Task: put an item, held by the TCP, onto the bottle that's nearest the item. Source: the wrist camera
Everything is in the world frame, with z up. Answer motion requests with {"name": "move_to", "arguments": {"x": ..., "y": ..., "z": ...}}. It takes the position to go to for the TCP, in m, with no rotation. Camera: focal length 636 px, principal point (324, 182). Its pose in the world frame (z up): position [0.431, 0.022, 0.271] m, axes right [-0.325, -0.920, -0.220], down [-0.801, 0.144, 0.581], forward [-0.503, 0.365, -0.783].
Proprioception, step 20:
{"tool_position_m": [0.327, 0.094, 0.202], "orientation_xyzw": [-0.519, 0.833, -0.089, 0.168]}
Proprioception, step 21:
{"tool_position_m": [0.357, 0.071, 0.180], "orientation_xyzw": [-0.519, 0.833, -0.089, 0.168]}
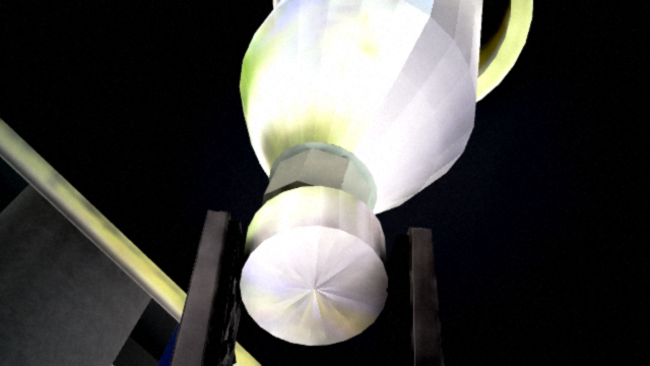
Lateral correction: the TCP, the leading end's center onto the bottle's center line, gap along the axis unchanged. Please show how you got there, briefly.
Now at [0.357, 0.071, 0.180]
Move by [0.000, 0.003, 0.000]
x: 0.357 + 0.000 = 0.357
y: 0.071 + 0.003 = 0.074
z: 0.180 + 0.000 = 0.180
Answer: {"name": "move_to", "arguments": {"x": 0.357, "y": 0.074, "z": 0.180}}

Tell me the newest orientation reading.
[-0.519, 0.833, -0.089, 0.168]

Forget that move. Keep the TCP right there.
{"name": "move_to", "arguments": {"x": 0.357, "y": 0.071, "z": 0.180}}
